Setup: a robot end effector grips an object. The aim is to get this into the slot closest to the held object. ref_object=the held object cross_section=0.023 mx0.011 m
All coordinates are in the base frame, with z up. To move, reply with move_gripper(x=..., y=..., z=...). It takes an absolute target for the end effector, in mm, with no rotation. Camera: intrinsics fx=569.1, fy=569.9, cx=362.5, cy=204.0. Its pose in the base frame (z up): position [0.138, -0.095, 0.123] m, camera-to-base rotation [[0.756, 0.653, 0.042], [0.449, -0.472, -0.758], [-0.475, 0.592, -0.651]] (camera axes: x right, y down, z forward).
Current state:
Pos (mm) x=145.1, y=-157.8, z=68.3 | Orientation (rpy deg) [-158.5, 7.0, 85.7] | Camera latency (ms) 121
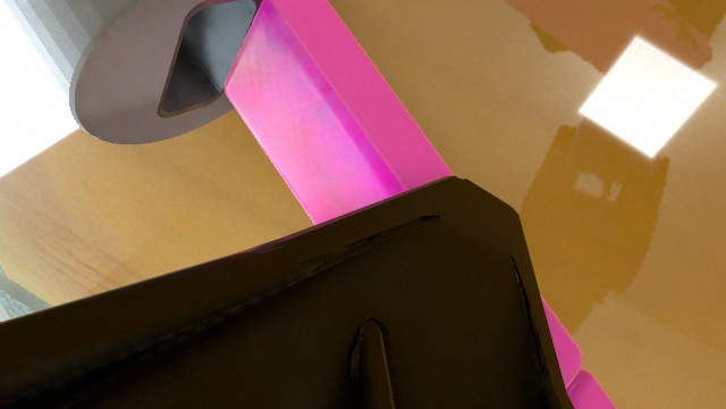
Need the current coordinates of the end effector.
x=145.1, y=-157.8, z=68.3

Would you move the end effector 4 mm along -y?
move_gripper(x=145.1, y=-161.8, z=68.3)

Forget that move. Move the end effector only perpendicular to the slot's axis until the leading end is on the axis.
move_gripper(x=143.0, y=-163.6, z=75.2)
